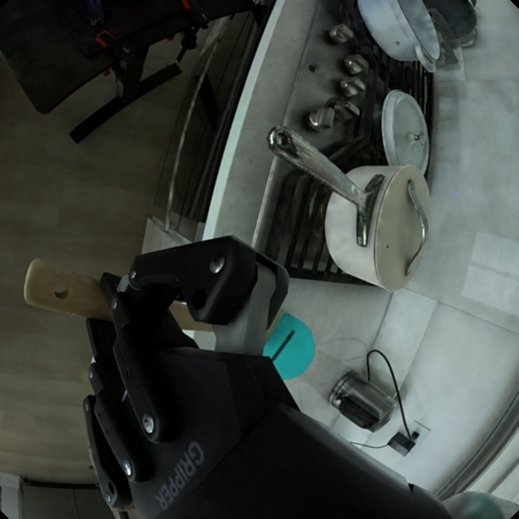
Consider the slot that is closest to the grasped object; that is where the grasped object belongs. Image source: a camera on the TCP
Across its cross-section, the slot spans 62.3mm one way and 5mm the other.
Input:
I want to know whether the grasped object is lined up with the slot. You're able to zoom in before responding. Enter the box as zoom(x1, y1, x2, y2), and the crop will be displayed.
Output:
zoom(130, 240, 320, 430)
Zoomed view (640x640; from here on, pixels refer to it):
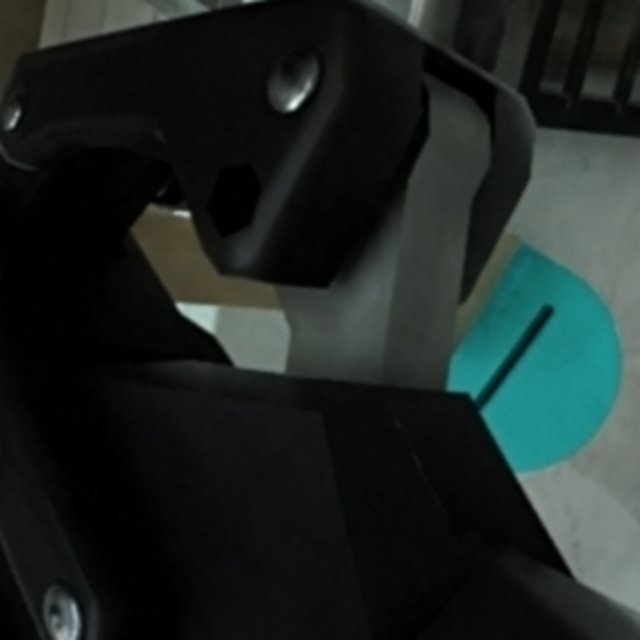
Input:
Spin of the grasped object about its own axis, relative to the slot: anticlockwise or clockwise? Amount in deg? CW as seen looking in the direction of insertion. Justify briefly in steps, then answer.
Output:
Across its leading end, its midline runs from (454, 351) to (518, 241)
Matched to the slot, that would run from (451, 349) to (521, 243)
So it's rolled about 4° anticlockwise
Answer: 4 deg anticlockwise
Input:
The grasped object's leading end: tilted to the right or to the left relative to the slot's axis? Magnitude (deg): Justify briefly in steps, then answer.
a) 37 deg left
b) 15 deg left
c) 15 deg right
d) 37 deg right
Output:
Leading end at (486, 297)
50 mm back along its center line: (430, 291)
If it were straight, that would be at (464, 294)
The difference has a component of 34.6 px to the left
At about 2.73 px/mm, that's 34.6 / 2.73 = 12.7 mm
Its tail end leans asin(12.7 / 50) = 15° that way, so its leading end points to the right
Answer: c
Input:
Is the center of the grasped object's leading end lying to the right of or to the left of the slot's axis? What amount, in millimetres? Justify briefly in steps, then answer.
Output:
Leading end at (486, 297), slot at (508, 364)
Gap along the axis ≈ 12.9 mm
Pushed straight in, it lands at (491, 298)
Its miss has a component of 16.4 px to the left
Scale that way ≈ 2.32 px/mm
Offset = 16.4 / 2.32 = 7.1 mm
Answer: 7.1 mm left
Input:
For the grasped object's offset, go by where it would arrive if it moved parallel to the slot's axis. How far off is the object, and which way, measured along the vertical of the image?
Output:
28.8 mm toward the top
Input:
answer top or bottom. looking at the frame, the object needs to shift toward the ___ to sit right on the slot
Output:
bottom
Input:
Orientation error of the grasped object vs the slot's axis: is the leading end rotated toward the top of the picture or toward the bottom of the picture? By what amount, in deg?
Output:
1 deg down
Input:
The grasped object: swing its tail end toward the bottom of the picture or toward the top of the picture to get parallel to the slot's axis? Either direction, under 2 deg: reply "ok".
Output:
ok
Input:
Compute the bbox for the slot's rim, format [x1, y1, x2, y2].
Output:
[460, 302, 555, 425]
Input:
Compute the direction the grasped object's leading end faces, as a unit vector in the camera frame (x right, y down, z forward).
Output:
[0.46, 0.28, 0.84]
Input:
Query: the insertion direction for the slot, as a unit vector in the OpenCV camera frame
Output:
[0.22, 0.29, 0.93]
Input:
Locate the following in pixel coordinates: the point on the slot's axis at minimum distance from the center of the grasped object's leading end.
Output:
(503, 366)
